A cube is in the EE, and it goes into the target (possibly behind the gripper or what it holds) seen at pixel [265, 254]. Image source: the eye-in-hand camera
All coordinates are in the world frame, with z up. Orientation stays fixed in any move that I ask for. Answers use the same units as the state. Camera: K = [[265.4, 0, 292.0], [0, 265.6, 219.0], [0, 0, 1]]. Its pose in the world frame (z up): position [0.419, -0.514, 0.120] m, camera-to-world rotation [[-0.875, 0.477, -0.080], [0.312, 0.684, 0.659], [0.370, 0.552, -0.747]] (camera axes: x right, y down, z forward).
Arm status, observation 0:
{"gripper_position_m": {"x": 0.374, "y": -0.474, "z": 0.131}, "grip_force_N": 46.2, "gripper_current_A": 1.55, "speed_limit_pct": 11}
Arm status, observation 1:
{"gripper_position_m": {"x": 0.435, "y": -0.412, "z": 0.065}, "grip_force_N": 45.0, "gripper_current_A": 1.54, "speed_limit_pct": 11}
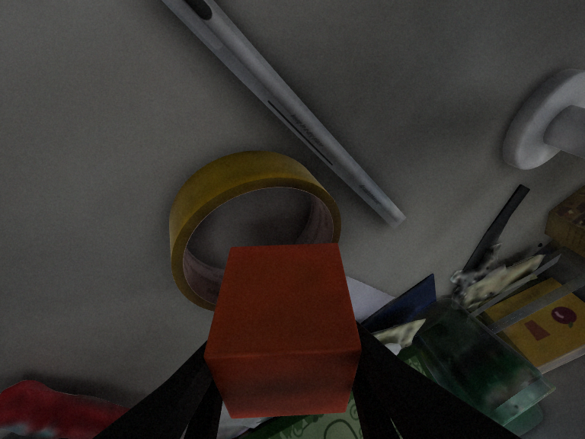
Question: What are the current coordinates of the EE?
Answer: {"x": 0.435, "y": -0.412, "z": 0.065}
